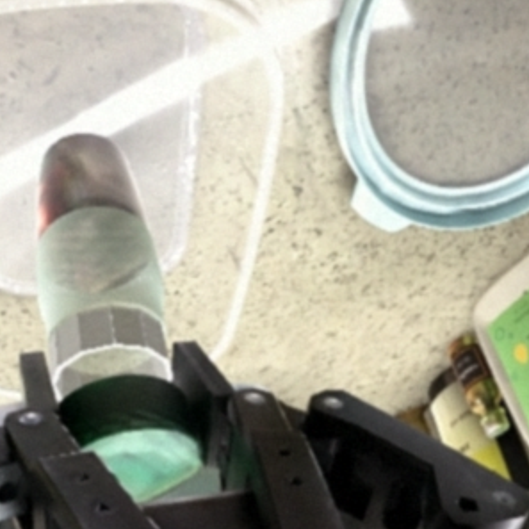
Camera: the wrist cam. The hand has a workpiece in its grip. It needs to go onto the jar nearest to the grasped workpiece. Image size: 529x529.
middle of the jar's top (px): (112,381)
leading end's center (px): (118,422)
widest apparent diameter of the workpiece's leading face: 146 px
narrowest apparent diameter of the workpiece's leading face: 86 px
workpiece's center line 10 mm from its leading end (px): (124,451)
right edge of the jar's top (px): (172,373)
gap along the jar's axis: 13 mm
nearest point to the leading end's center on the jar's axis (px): (117,421)
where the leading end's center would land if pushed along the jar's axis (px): (113,382)
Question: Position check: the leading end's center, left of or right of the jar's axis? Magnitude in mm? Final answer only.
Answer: 0 mm
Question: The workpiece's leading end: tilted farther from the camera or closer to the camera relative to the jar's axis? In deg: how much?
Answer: 6° farther
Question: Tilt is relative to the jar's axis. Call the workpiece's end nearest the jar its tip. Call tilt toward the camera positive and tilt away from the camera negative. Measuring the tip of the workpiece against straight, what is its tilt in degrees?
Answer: -6°
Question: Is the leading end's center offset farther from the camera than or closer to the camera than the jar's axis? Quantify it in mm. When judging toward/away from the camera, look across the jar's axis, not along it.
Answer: 0 mm
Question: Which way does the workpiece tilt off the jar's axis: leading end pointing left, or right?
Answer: left
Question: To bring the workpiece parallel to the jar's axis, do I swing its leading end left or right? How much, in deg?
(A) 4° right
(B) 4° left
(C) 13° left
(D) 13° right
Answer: A
